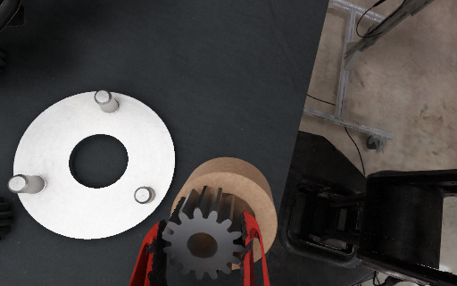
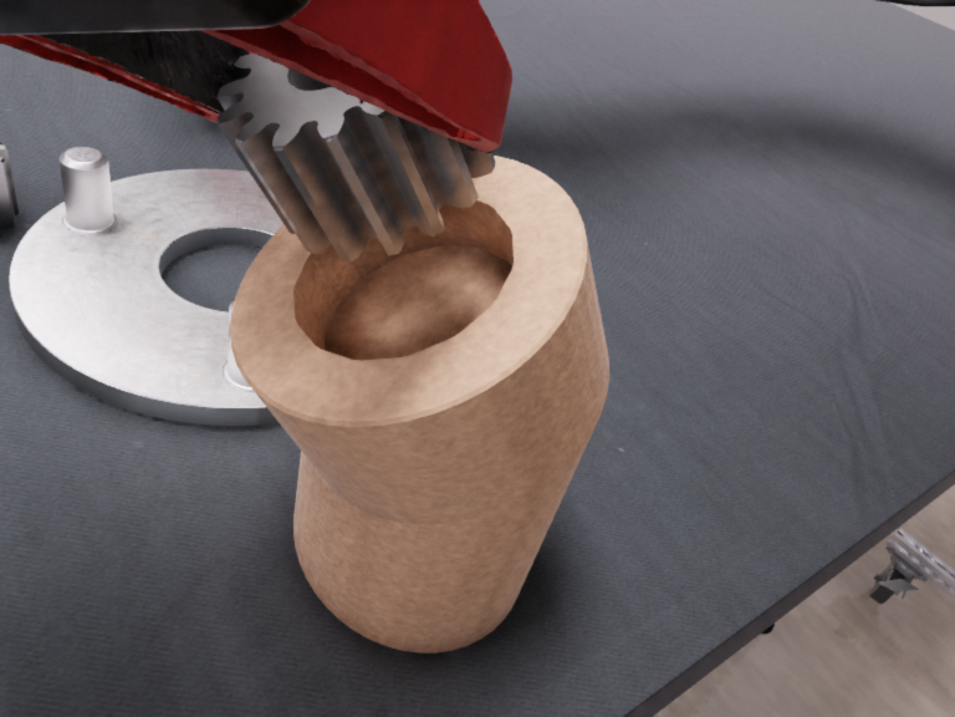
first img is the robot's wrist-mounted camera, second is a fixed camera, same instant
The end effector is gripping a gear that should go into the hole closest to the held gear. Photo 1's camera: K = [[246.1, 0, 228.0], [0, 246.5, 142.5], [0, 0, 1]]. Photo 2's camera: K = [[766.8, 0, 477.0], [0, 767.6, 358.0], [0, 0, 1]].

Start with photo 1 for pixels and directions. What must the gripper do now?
Swing the gear's rear end 3° nearer to the camera, pivoting on its leading end. Shift the gear 8.9 mm to the right and 9.0 mm further from the camera. Then push it straight in.
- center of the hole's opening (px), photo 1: [222, 223]
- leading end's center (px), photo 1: [209, 217]
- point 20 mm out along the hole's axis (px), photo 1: [219, 242]
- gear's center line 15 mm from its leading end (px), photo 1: [205, 232]
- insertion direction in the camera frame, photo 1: [0.07, -0.21, 0.97]
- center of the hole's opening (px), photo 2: [401, 268]
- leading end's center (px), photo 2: [388, 178]
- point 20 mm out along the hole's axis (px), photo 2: [364, 186]
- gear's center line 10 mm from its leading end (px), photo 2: [368, 136]
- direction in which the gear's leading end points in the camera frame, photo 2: [0.28, 0.57, 0.77]
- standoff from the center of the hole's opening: 11.7 mm
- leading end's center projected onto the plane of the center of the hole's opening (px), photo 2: [408, 224]
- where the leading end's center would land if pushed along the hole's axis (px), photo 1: [212, 208]
